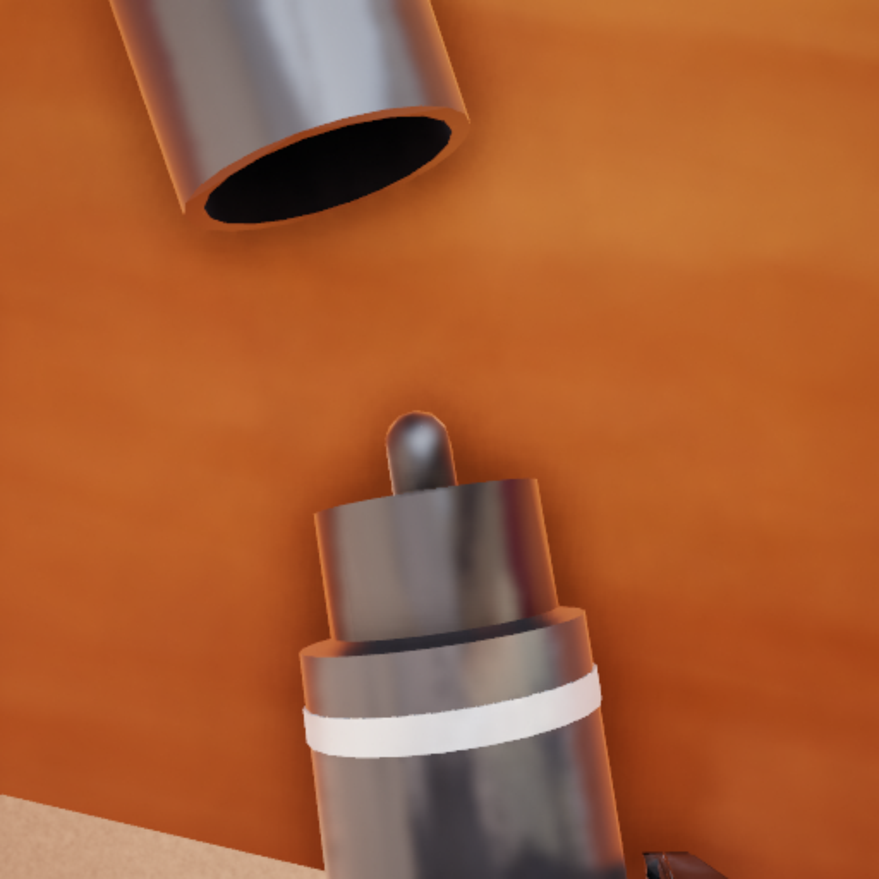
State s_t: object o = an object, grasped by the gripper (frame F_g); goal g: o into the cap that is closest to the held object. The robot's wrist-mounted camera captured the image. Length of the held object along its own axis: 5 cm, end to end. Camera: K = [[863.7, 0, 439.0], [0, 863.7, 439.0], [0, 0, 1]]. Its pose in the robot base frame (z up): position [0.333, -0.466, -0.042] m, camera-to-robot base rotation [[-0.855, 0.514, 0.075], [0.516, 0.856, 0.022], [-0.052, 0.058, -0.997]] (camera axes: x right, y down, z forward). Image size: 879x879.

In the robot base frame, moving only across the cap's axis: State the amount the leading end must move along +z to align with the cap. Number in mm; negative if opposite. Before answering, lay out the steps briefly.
Move right ≈ -0.1 mm, along [-0.97, 0.21, -0.09]
Move farther from the camera ≈ -3.8 mm, along [0.09, -0.02, -1.00]
z: -0.1 × -0.09 + -3.8 × -1.0 = 3.8 mm
Answer: 3.8

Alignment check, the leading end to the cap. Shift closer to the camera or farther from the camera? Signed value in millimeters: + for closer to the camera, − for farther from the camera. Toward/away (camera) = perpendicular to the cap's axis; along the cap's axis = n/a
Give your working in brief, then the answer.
Leading end at (412, 411), cap at (330, 174)
Gap along the axis ≈ 17.8 mm
Pushed straight in, it lands at (336, 187)
Its miss has a component of 14.9 px farther from the camera
Scale that way ≈ 3.87 px/mm
Offset = 14.9 / 3.87 = 3.9 mm
Answer: 3.9

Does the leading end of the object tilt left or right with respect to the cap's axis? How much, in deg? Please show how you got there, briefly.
Leading end at (412, 411)
30 mm back along its center line: (469, 821)
If it were straight, that would be at (538, 779)
The difference has a component of 75.4 px left
At about 13.43 px/mm, that's 75.4 / 13.43 = 5.6 mm
Its rear end leans asin(5.6 / 30) = 11° that way, so its leading end points right
Answer: Right, 11°

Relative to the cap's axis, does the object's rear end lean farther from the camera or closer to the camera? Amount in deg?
Closer, 9°

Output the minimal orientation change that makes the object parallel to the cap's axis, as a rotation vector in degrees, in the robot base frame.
[-10, 2, 10]

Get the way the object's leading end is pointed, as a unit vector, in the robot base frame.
[-0.38, -0.91, -0.17]
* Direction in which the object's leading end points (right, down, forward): [-0.14, -0.98, 0.12]
